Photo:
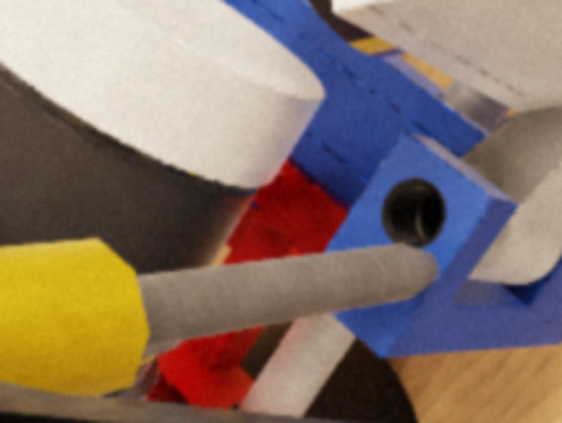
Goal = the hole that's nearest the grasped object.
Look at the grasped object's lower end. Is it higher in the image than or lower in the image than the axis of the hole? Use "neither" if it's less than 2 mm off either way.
Lower

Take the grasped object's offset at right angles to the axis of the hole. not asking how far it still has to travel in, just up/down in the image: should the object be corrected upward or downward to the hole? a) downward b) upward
b

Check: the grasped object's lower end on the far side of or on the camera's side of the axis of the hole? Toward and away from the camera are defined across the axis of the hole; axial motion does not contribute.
Camera's side

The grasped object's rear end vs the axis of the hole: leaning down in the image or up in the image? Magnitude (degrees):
Down, 8.3°

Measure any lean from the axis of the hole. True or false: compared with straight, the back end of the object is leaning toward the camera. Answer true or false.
false

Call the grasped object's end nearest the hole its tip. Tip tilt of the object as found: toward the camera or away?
As found, the tip is tilted 10.6° toward the camera.
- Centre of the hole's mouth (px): (413, 213)
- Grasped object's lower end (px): (426, 267)
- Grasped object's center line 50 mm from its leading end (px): (108, 316)
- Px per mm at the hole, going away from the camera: 6.9
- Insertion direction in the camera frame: [0.49, 0.02, 0.87]
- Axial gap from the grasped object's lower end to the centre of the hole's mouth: 1.5 mm
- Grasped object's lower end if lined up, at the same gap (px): (408, 212)
